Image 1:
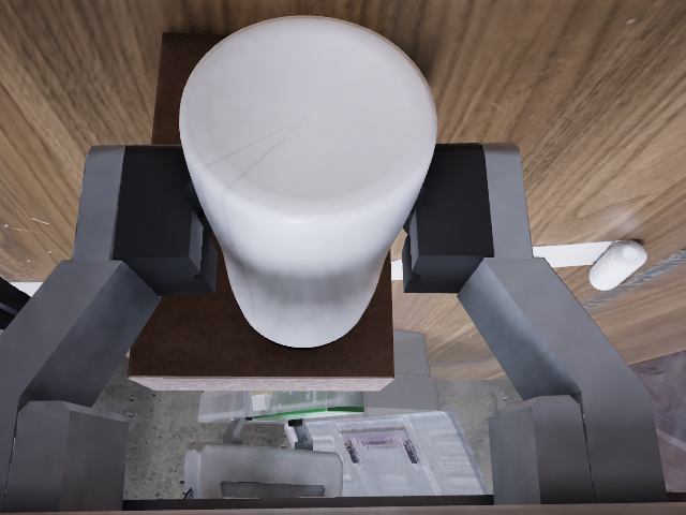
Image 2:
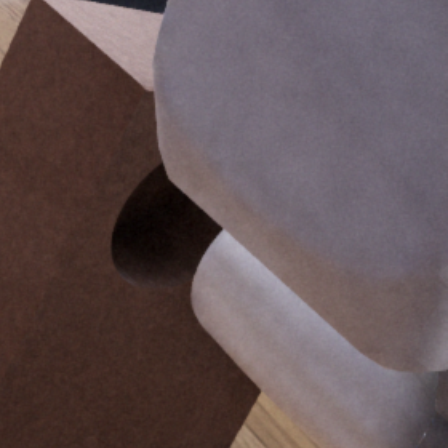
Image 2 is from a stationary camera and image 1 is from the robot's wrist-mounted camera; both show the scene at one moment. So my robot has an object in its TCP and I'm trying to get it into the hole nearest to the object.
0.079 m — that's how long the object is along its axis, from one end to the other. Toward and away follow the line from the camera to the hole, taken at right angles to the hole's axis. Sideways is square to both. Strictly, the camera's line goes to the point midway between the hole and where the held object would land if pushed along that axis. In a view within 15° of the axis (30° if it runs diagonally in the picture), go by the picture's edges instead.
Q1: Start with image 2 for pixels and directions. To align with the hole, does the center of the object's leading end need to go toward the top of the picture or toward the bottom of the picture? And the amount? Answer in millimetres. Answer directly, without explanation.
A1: 3.1 mm down
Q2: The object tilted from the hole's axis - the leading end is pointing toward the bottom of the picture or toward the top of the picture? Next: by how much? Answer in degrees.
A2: 1 degree up
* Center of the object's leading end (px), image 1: x=303, y=289
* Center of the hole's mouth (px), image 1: x=302, y=294
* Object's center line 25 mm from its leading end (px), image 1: x=304, y=256
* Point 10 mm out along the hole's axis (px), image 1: x=303, y=284
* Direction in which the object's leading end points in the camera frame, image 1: [-0.07, 0.32, 0.95]
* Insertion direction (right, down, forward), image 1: [-0.07, 0.31, 0.95]
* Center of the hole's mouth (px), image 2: x=190, y=215
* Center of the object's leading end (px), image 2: x=265, y=260
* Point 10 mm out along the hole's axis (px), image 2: x=227, y=250
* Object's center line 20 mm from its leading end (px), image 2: x=348, y=337
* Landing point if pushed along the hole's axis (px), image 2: x=198, y=198
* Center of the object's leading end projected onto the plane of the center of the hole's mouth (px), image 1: x=302, y=306
